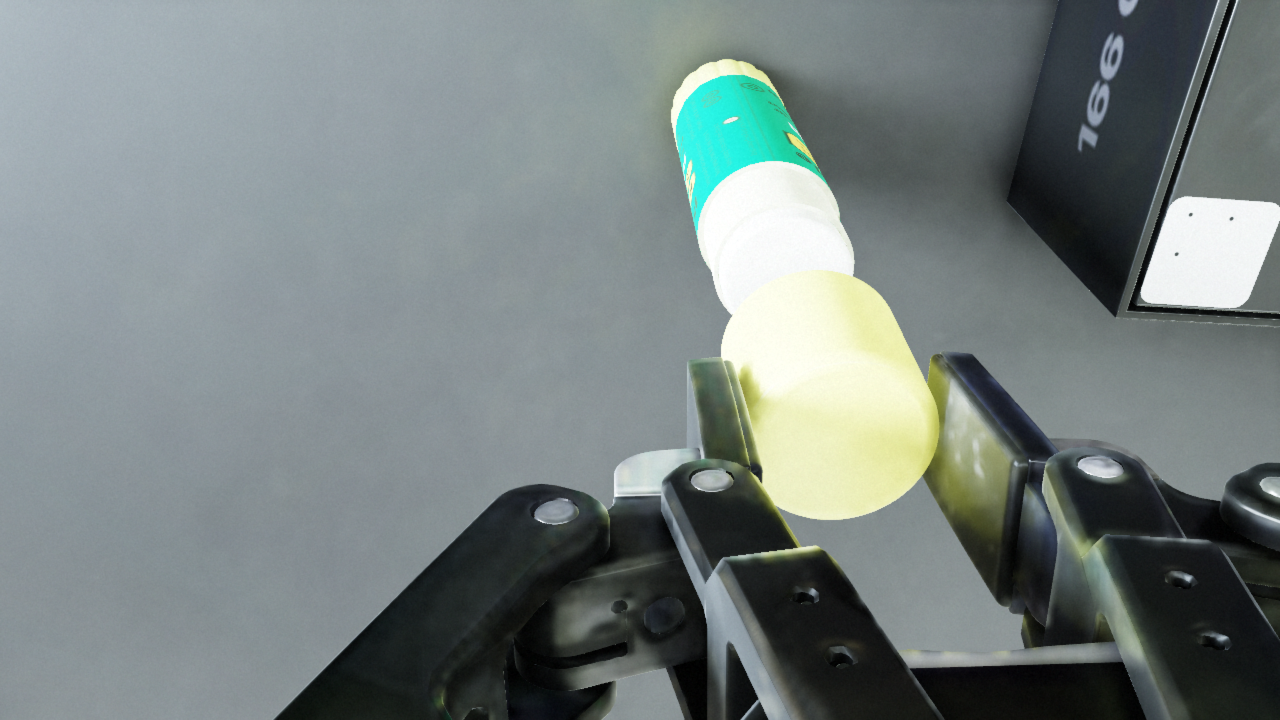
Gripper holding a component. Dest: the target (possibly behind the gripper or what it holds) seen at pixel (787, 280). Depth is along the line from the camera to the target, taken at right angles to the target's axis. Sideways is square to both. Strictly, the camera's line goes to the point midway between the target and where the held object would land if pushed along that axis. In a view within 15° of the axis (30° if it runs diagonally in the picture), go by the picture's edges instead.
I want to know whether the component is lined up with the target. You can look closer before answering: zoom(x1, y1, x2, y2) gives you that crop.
zoom(610, 120, 980, 490)
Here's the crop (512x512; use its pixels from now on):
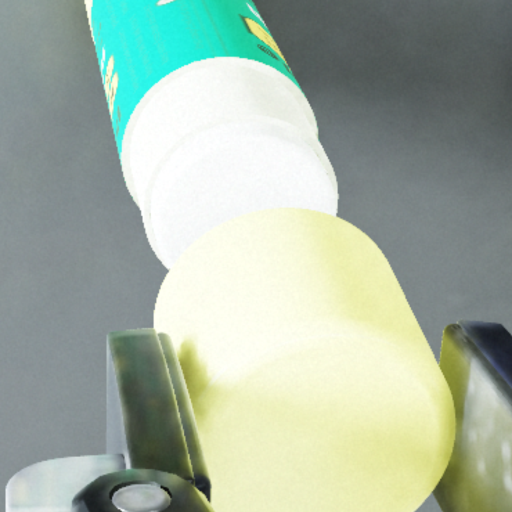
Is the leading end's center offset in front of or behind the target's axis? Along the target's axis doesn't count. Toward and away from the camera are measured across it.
behind
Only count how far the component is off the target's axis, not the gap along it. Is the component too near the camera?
No
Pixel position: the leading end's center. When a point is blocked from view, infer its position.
(275, 318)
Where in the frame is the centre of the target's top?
(246, 221)
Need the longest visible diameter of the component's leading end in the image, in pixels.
248 px
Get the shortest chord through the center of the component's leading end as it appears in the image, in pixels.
210 px
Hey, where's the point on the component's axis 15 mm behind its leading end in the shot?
(296, 380)
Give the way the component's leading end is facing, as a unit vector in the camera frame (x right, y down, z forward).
[-0.03, -0.50, 0.87]
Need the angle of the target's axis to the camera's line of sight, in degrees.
27 degrees
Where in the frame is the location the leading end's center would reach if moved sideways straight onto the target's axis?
(270, 287)
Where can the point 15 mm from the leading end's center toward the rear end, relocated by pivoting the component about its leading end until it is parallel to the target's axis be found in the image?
(298, 379)
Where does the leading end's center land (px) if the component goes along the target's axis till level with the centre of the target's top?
(250, 251)
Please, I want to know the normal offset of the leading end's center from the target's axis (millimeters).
4.5 mm
